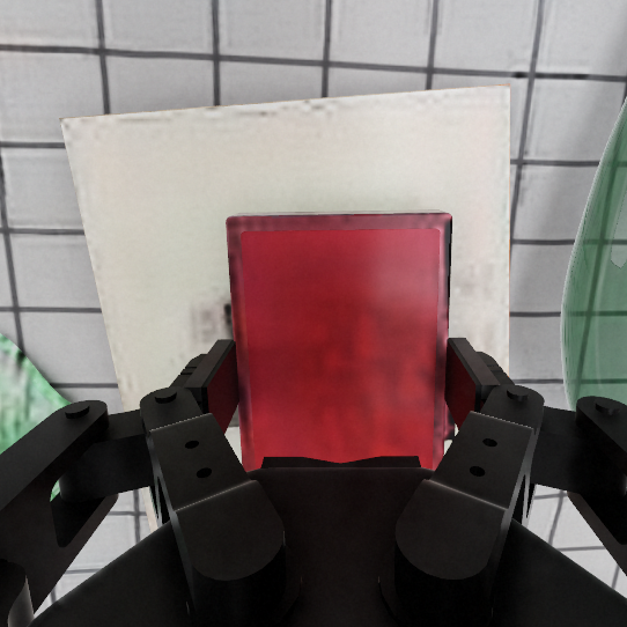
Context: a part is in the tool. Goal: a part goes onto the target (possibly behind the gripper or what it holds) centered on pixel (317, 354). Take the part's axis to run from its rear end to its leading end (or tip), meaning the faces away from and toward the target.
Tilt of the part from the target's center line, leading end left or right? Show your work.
Leading end at (341, 372)
10 mm back along its center line: (341, 385)
If it were straight, that would be at (344, 385)
The difference has a component of 2.0 px left
At about 2.83 px/mm, that's 2.0 / 2.83 = 0.7 mm
Its rear end leans asin(0.7 / 10) = 4° that way, so its leading end points right
Final answer: right
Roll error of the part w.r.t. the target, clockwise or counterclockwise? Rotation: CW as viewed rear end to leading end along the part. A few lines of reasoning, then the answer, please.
Across its leading end, its midline runs from (244, 373) to (438, 371)
Matched to the target, that would run from (245, 379) to (438, 364)
So it's rolled about 4° clockwise
Final answer: clockwise
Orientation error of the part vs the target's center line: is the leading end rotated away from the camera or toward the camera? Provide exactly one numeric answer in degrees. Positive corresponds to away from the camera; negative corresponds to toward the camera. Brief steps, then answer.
If it were straight, the part would be seen about 27° from end-on
It's seen about 26° from end-on
Its rear end leans 27 - 26 = 1° toward the camera, so its leading end points away from the camera
Final answer: 1
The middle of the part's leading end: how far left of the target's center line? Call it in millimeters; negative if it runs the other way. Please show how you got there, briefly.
Leading end at (341, 372), target at (317, 354)
Gap along the axis ≈ 18.9 mm
Pushed straight on, it lands at (338, 351)
Its miss has a component of 21.4 px right
Scale that way ≈ 2.39 px/mm
Offset = 21.4 / 2.39 = 9.0 mm
Final answer: -9.0
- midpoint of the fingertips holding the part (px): (341, 362)
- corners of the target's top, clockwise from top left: (55, 116), (512, 80), (509, 529), (158, 576)
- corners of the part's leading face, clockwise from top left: (234, 212), (444, 209), (433, 509), (253, 511)
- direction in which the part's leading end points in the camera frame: [0.00, -0.20, 0.98]
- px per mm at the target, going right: 2.4
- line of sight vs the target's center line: 25°
